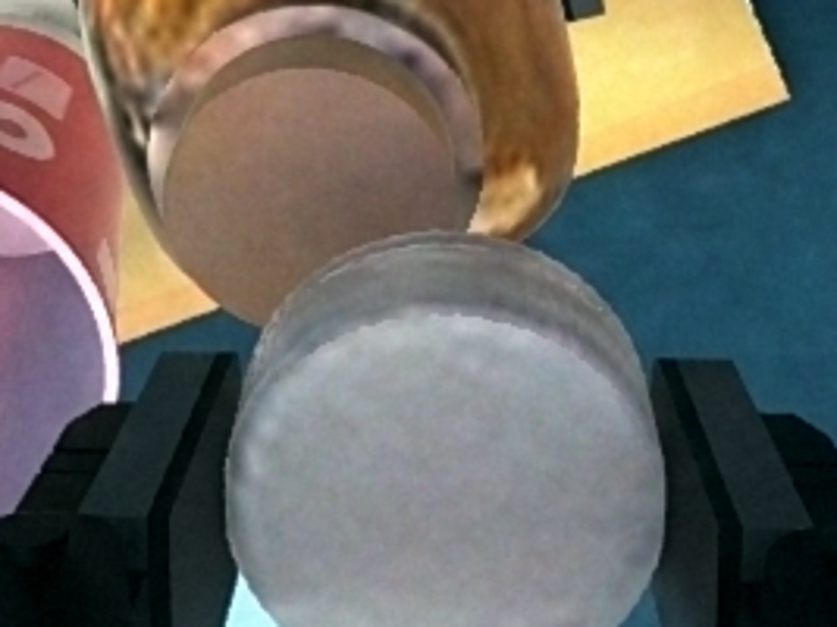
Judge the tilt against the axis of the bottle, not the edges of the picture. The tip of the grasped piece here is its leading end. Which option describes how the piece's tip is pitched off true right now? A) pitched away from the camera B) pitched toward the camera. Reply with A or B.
A

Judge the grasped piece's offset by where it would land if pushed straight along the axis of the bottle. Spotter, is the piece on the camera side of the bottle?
No

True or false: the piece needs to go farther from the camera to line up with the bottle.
False

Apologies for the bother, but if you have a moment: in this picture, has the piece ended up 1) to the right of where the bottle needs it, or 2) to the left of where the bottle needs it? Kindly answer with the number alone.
1
